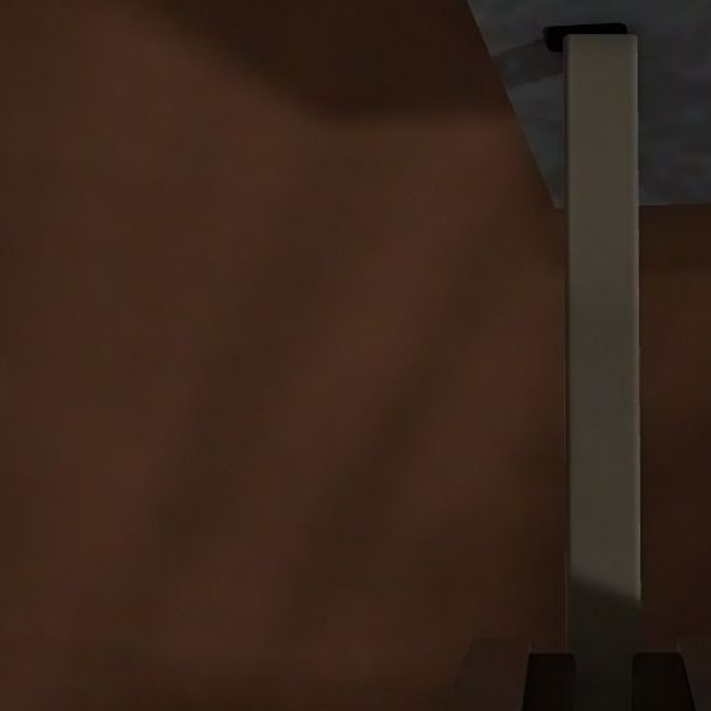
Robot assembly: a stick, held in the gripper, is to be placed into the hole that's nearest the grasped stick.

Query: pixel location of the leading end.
[599, 47]

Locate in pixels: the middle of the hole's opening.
[586, 37]

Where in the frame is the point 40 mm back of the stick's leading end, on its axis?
[602, 630]

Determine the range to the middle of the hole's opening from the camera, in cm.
9.6 cm

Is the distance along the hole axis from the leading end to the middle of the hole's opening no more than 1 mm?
Yes

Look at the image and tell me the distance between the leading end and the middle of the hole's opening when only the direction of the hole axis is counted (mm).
1 mm

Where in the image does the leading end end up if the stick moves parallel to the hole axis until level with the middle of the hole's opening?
[599, 39]

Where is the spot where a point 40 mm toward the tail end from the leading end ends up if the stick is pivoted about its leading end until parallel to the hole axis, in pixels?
[591, 634]

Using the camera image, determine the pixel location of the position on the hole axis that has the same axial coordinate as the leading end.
[586, 46]

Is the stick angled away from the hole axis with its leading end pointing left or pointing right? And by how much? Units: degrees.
Left, 1 degree

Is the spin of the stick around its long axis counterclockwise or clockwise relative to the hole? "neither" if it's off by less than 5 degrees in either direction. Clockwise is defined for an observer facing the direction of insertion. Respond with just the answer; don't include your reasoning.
Clockwise

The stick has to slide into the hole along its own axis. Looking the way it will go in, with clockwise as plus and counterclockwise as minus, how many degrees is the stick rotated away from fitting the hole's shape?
+8°

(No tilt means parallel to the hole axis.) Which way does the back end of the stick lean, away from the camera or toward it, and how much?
Toward the camera, 7 degrees.

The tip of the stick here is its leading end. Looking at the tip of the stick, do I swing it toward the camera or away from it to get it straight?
Toward

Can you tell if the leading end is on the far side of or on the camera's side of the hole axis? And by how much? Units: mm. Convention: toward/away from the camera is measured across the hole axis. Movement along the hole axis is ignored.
0 mm

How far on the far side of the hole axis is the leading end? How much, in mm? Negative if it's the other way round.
0
